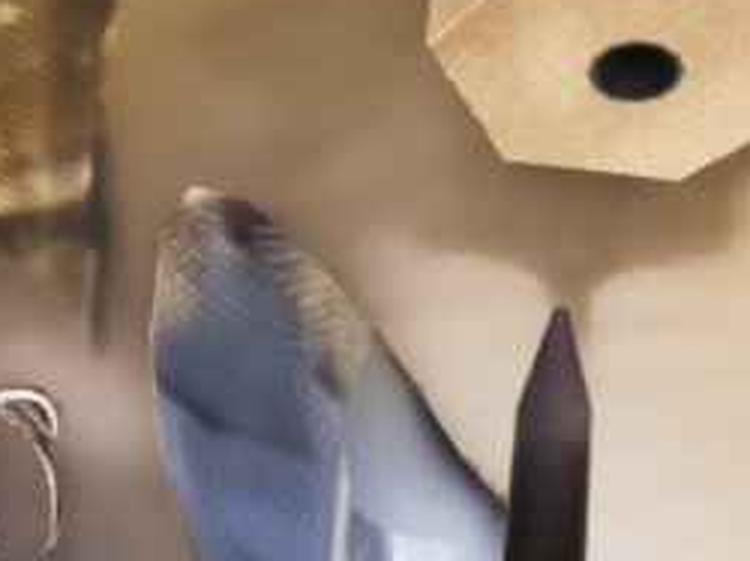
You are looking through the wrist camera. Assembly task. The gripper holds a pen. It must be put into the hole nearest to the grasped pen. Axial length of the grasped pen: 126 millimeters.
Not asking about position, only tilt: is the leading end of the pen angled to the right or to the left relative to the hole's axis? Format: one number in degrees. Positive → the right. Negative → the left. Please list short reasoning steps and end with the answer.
Leading end at (560, 309)
20 mm back along its center line: (549, 472)
If it were straight, that would be at (562, 470)
The difference has a component of 13.6 px to the left
At about 8.83 px/mm, that's 13.6 / 8.83 = 1.5 mm
Its tail end leans asin(1.5 / 20) = 4° that way, so its leading end points to the right
Final answer: 4
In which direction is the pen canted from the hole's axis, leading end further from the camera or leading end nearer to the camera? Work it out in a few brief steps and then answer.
If it were straight, the pen would be seen about 64° from end-on
It's seen about 67° from end-on
Its tail end leans 67 - 64 = 3° further from the camera, so its leading end points nearer to the camera
Final answer: nearer
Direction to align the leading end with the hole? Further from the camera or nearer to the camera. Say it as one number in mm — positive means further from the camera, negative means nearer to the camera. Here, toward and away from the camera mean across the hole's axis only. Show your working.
Leading end at (560, 309), hole at (636, 72)
Gap along the axis ≈ 32.5 mm
Pushed straight in, it lands at (557, 99)
Its miss has a component of 23.4 px further from the camera
Scale that way ≈ 4.67 px/mm
Offset = 23.4 / 4.67 = 5.0 mm
Final answer: -5.0
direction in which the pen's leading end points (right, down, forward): [0.06, -0.95, 0.30]
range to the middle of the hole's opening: 12.2 cm
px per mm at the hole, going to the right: 7.5
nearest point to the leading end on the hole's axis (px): (651, 287)
